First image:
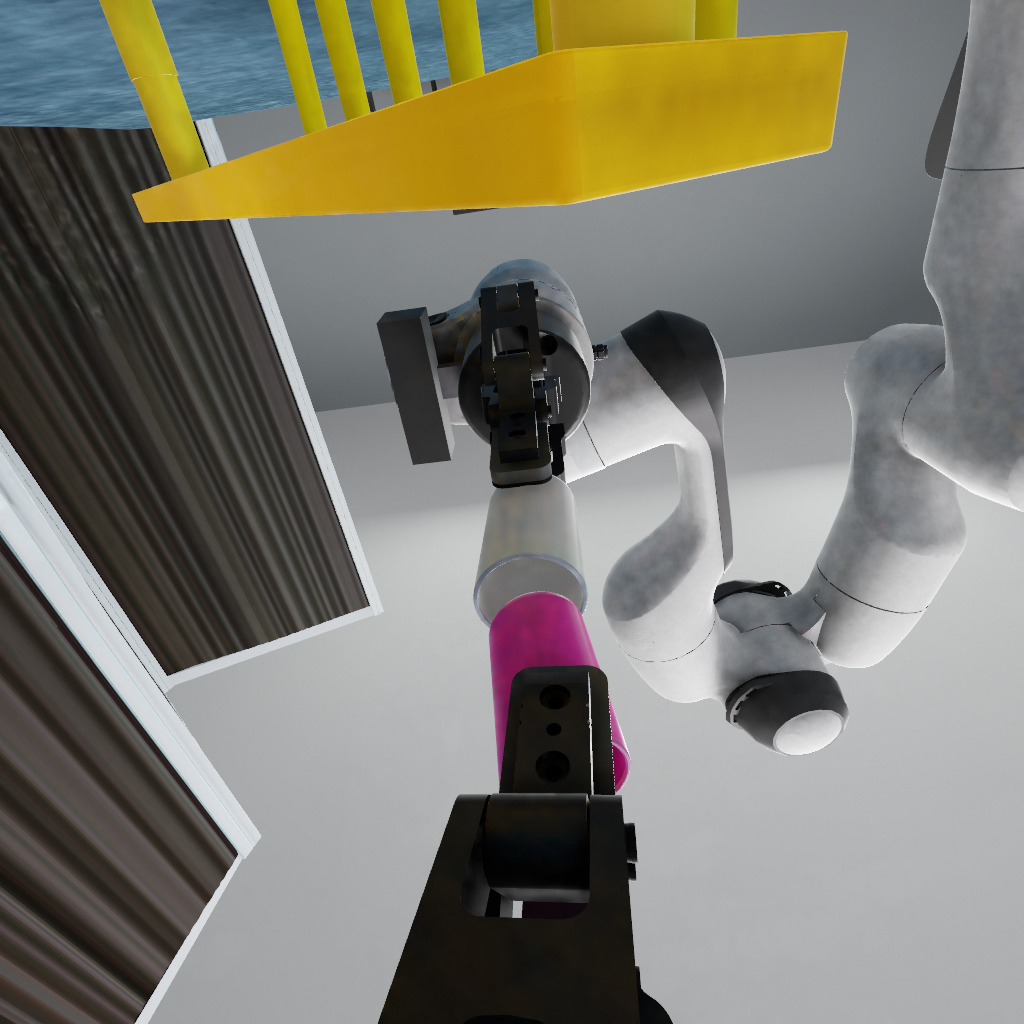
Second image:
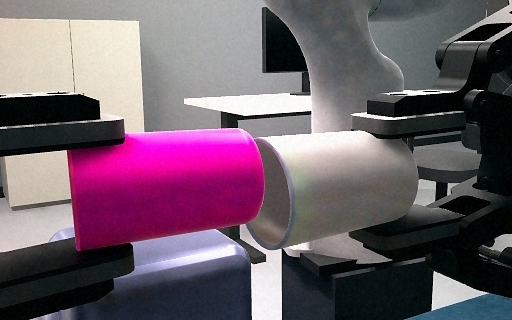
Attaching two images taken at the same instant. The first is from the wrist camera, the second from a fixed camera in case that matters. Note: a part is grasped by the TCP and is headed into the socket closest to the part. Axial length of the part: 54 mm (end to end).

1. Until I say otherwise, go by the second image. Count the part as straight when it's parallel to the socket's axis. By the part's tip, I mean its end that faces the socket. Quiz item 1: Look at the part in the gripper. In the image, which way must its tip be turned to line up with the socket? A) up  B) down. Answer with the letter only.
A
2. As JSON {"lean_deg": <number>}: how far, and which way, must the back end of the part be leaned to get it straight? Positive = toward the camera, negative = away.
{"lean_deg": 9}
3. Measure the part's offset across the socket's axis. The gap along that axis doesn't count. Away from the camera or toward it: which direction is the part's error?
Toward the camera.
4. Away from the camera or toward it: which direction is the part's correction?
Away from the camera.
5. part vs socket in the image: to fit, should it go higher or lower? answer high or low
low
